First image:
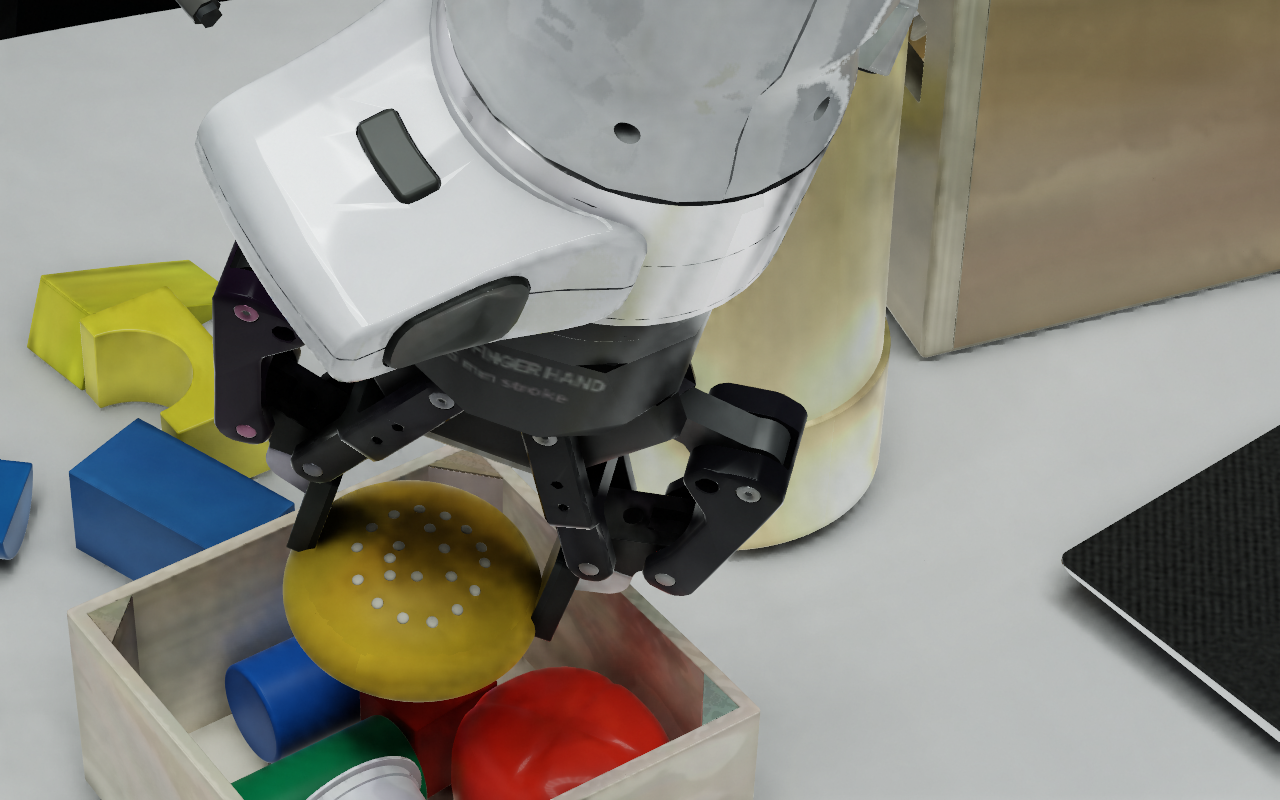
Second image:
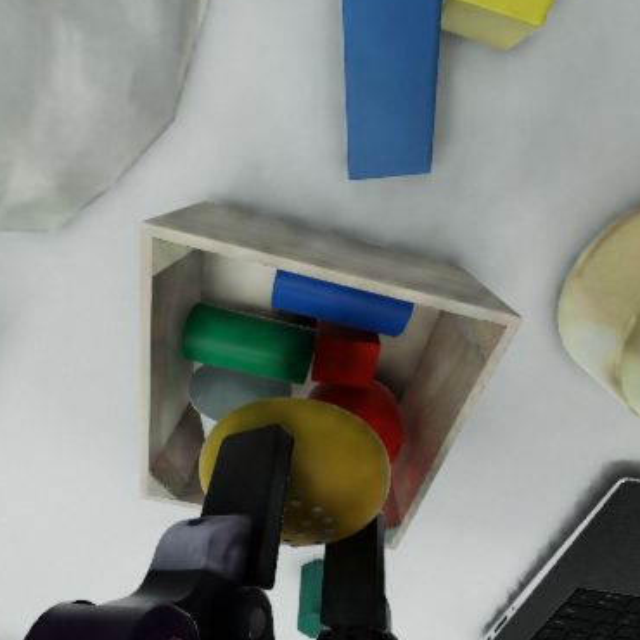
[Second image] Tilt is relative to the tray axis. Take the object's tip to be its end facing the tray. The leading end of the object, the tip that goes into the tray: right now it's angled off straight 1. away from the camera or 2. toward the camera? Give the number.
2
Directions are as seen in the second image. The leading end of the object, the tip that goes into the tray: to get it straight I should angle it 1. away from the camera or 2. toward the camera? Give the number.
1
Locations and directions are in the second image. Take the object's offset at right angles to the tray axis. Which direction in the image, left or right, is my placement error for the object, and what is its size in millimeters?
Right, 1 mm
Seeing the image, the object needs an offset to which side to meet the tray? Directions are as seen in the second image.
The left
